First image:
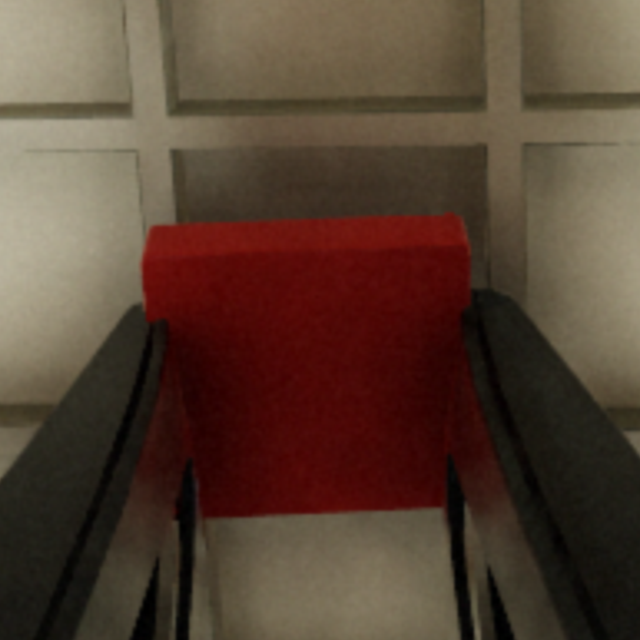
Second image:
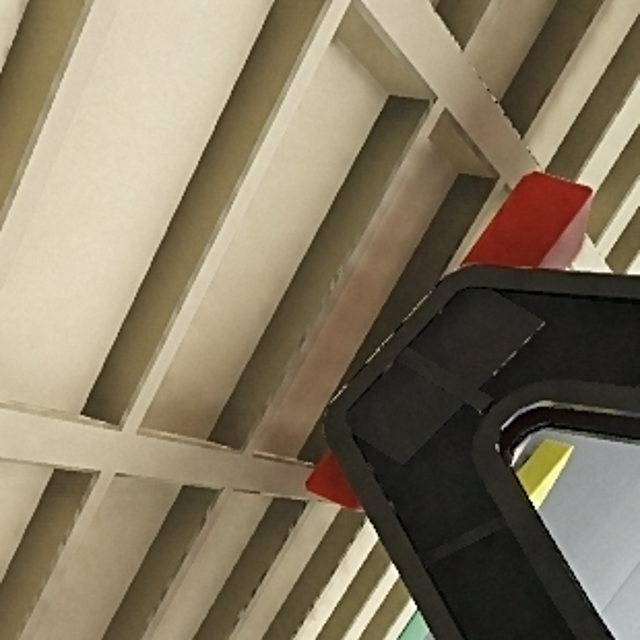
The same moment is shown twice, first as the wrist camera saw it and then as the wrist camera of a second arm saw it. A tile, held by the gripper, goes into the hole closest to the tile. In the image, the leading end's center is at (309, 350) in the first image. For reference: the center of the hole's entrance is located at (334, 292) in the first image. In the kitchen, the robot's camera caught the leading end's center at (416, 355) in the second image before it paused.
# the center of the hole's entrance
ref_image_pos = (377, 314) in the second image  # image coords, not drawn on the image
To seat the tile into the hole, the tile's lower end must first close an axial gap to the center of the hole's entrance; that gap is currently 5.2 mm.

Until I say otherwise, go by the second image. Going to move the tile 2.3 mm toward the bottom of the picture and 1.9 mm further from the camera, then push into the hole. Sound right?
No. That move goes the wrong way. Tilt the tile's back end 6° toward the top of the picture and 6° nearer to the camera, pivoting on its leading end. Move the tile 2.3 mm toward the top of the picture and 1.9 mm further from the camera. Then slide it straight in.
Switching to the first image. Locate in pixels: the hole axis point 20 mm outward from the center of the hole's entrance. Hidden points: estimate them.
(309, 431)
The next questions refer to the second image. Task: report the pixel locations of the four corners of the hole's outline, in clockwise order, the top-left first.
(443, 108), (498, 178), (327, 469), (253, 454)
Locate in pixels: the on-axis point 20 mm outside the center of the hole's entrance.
(627, 369)
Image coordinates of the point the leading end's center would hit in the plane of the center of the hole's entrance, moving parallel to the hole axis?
(356, 341)
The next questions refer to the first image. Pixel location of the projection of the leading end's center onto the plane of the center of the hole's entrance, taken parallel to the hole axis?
(316, 317)
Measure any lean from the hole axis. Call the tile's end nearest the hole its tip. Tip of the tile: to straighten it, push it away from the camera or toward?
Away
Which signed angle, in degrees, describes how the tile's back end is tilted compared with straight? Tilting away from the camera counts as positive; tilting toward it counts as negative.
+4°
